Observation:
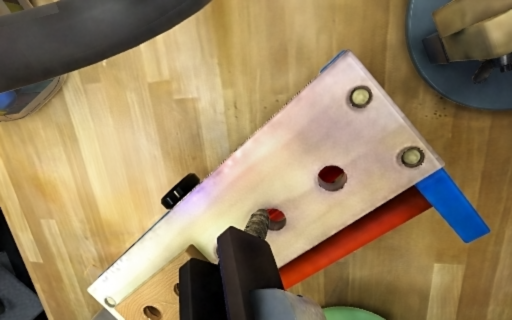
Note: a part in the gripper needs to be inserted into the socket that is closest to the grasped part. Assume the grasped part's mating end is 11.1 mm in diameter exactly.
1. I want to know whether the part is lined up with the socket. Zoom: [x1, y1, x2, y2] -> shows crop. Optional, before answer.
[220, 160, 320, 260]
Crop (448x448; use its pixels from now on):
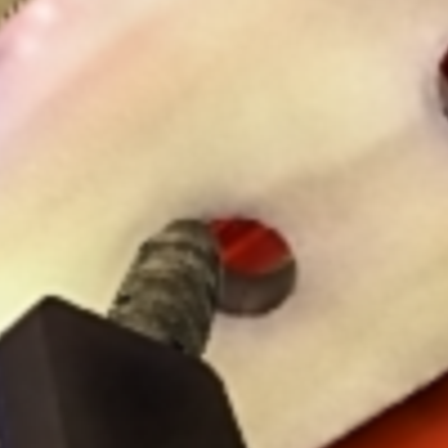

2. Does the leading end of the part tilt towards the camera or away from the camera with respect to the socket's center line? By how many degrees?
away, 5 degrees

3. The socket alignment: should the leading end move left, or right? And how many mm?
right, 7 mm

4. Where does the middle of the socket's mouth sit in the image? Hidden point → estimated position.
(240, 269)

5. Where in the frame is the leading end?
(189, 246)

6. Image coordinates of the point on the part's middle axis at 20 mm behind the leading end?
(158, 325)

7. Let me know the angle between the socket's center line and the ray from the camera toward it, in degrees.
33 degrees

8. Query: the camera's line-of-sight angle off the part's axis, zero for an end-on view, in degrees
27 degrees

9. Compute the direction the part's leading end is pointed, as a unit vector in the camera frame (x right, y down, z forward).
[0.20, -0.23, 0.95]

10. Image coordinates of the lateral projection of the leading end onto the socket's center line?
(239, 273)

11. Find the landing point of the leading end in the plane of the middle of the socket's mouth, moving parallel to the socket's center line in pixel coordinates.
(191, 243)

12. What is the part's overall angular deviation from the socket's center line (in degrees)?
5 degrees
